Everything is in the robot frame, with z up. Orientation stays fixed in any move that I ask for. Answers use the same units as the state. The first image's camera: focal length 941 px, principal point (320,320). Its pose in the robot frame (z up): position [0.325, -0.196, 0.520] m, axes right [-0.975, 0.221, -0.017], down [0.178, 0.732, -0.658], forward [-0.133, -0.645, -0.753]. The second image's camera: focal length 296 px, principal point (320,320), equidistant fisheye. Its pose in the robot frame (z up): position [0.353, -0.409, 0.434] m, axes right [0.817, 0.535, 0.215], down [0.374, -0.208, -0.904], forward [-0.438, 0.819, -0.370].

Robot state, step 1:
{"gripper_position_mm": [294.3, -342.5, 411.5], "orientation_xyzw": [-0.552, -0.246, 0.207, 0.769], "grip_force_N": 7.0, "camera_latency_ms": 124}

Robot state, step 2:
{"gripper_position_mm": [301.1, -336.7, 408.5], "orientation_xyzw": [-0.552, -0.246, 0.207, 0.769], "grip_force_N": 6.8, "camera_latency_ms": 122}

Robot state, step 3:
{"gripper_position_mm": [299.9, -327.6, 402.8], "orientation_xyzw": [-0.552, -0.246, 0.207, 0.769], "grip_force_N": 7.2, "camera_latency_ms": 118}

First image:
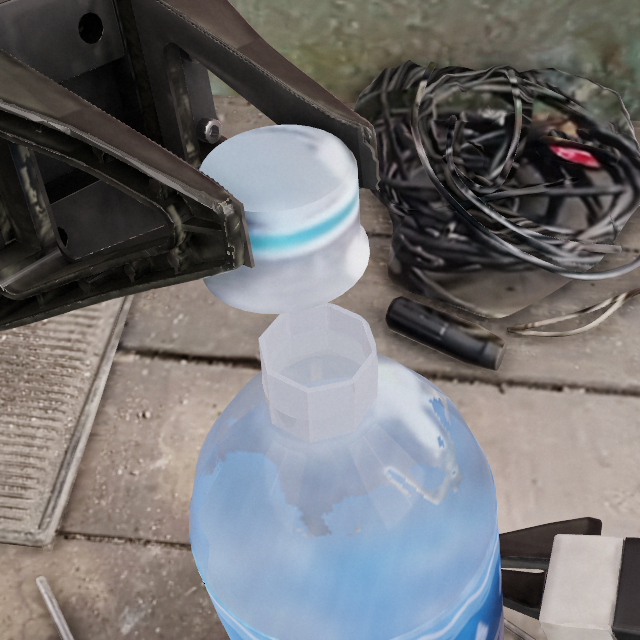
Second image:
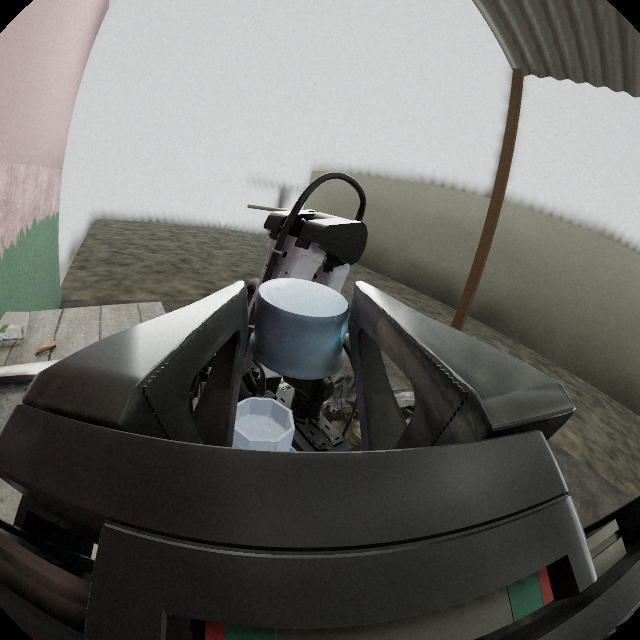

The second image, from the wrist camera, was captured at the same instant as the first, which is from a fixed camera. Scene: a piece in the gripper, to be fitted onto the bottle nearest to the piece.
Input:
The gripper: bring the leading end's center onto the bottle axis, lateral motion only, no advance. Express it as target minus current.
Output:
[-6.9, -4.5, 0.0]
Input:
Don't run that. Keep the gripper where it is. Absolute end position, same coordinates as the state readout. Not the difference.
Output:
[299.9, -327.6, 402.8]
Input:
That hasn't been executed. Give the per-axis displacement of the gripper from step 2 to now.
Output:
[-1.2, 9.1, -5.7]
